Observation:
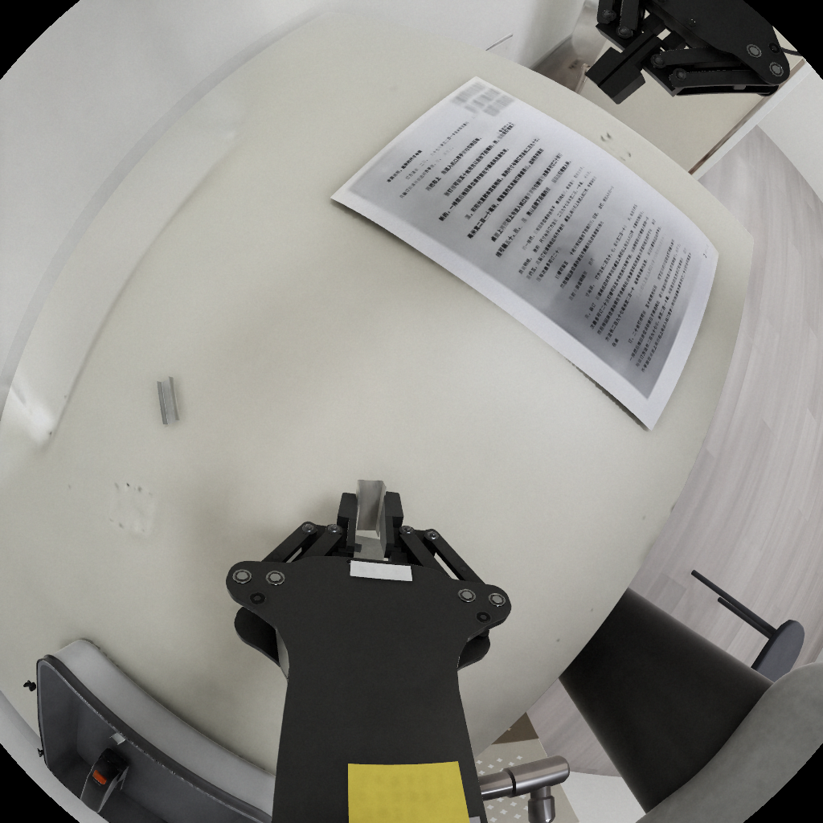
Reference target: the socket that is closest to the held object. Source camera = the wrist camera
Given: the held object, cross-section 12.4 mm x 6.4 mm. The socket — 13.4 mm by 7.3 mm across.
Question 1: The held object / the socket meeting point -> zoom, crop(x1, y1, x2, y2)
crop(300, 470, 410, 580)
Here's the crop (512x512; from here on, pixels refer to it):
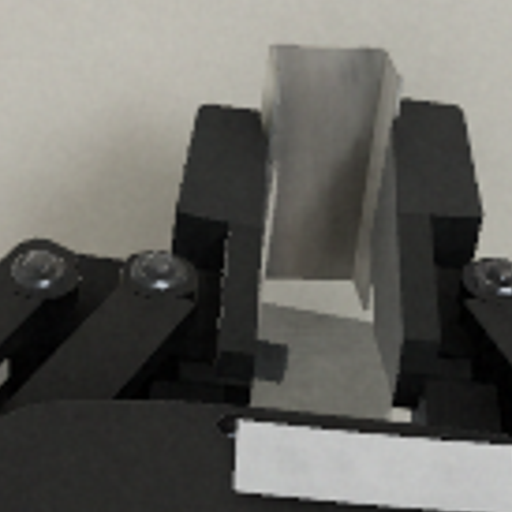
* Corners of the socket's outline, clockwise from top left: (172, 323), (292, 346), (281, 384), (157, 359)
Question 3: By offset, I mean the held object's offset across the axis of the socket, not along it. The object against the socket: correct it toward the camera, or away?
away
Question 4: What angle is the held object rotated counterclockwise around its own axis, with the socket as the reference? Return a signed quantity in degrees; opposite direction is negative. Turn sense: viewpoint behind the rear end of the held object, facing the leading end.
19
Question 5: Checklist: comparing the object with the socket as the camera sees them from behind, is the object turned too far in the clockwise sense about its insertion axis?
No
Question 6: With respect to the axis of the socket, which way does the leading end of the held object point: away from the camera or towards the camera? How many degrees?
Away, 1°
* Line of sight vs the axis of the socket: 55°
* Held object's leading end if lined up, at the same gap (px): (233, 278)
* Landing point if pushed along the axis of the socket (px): (294, 368)
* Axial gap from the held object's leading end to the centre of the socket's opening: 0.0097 m
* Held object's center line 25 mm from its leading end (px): (331, 84)
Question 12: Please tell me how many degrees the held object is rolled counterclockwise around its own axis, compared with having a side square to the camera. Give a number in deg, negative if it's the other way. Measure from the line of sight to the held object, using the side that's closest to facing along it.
14
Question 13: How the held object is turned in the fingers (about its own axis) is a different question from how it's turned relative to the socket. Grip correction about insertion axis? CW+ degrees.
+11°
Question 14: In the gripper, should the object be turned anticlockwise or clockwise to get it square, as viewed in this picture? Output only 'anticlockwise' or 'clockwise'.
clockwise
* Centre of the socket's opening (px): (225, 353)
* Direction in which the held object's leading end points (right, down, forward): [-0.16, 0.96, 0.23]
